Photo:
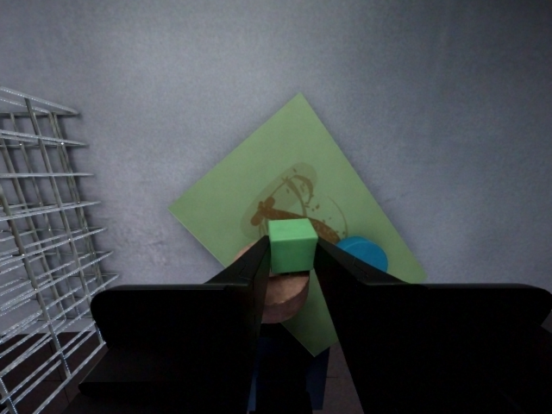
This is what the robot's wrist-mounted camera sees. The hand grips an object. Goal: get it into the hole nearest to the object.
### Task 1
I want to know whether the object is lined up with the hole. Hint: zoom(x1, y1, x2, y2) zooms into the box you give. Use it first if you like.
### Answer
zoom(240, 190, 400, 350)
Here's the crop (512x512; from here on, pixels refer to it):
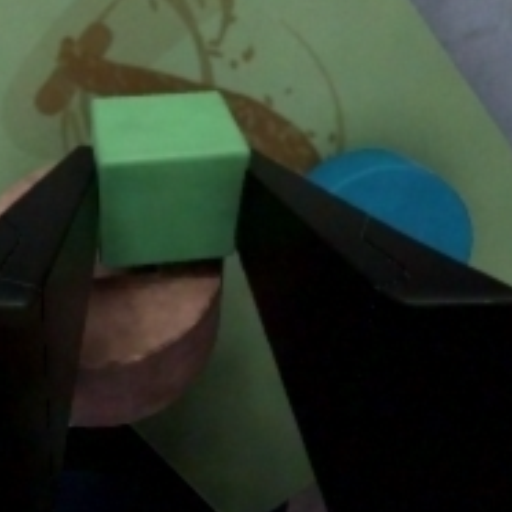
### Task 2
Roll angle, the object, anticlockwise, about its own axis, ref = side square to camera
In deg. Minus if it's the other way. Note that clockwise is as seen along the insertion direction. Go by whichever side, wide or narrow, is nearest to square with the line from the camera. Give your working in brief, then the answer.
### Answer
Across its leading end, its midline runs from [95, 231] to [221, 220]
Square to the camera, that would run from [96, 219] to [224, 231]
So it's rolled about 13° anticlockwise
Final answer: 13
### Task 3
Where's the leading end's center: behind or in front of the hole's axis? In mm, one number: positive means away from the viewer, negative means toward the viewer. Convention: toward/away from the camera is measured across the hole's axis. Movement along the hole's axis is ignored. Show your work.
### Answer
Leading end at [159, 225], hole at [96, 237]
Gap along the axis ≈ 8.3 mm
Pushed straight in, it lands at [159, 252]
Its miss has a component of 18.2 px toward the viewer
Scale that way ≈ 3.65 px/mm
Offset = 18.2 / 3.65 = 5.0 mm
Final answer: -5.0
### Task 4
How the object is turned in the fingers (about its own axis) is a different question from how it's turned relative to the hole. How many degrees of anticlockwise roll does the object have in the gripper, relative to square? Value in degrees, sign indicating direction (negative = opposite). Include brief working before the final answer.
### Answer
Across its leading end, its midline runs from [95, 231] to [221, 220]
Square in the fingers, that would run from [95, 226] to [222, 225]
So it's rolled about 6° anticlockwise
Final answer: 6
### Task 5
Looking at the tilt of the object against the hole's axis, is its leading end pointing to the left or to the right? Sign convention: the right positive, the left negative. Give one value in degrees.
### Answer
-3
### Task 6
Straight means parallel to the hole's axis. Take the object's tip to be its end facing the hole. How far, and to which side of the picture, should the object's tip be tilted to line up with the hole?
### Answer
3° to the right
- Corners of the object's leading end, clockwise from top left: [92, 197], [208, 187], [236, 258], [99, 271]
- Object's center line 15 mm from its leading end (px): [162, 171]
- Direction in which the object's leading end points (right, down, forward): [0.00, 0.88, 0.48]
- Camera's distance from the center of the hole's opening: 12.6 cm
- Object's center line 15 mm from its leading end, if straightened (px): [158, 172]
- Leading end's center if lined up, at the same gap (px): [93, 211]
